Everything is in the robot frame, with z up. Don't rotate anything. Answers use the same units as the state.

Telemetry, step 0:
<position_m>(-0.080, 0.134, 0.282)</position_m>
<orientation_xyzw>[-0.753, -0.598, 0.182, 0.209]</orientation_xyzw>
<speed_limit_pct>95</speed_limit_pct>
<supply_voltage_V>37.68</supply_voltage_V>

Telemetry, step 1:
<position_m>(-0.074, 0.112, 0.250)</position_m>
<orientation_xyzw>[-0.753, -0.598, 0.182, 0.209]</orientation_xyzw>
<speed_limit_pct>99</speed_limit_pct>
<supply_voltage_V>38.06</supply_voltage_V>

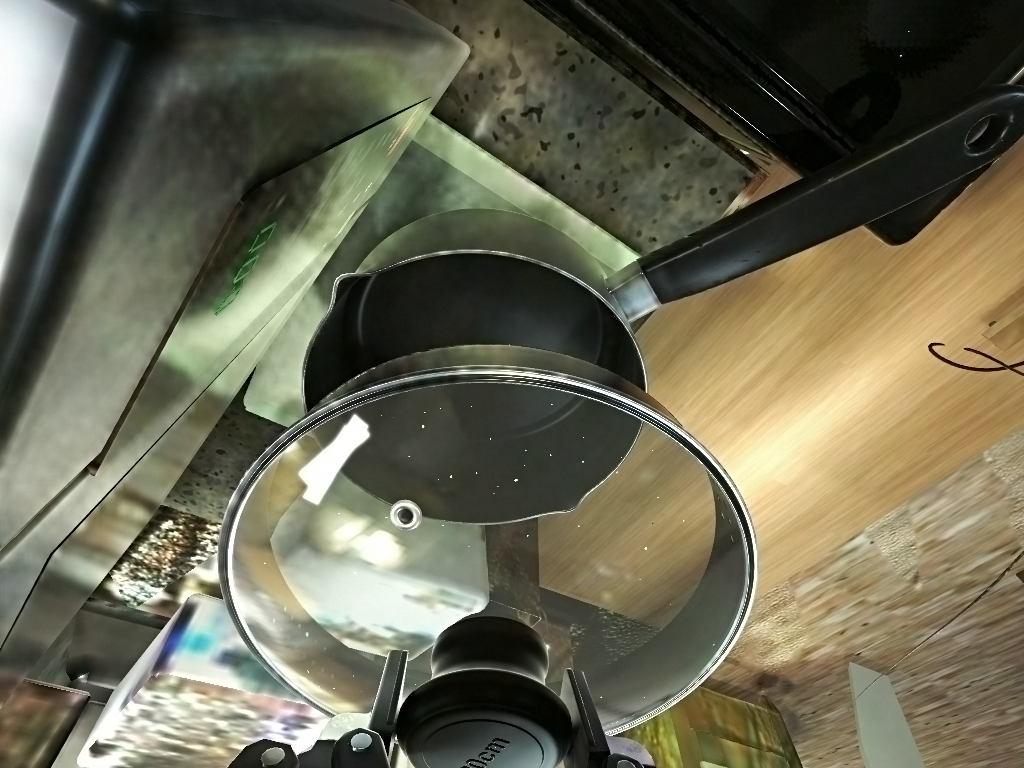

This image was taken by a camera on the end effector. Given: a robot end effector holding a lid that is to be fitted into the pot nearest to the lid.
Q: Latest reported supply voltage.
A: 38.06 V

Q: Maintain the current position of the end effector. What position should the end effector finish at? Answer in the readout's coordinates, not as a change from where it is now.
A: (-0.074, 0.112, 0.250)

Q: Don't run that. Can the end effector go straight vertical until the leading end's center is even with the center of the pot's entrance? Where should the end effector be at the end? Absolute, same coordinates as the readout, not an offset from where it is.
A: (-0.074, 0.112, 0.154)

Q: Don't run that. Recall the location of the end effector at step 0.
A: (-0.080, 0.134, 0.282)
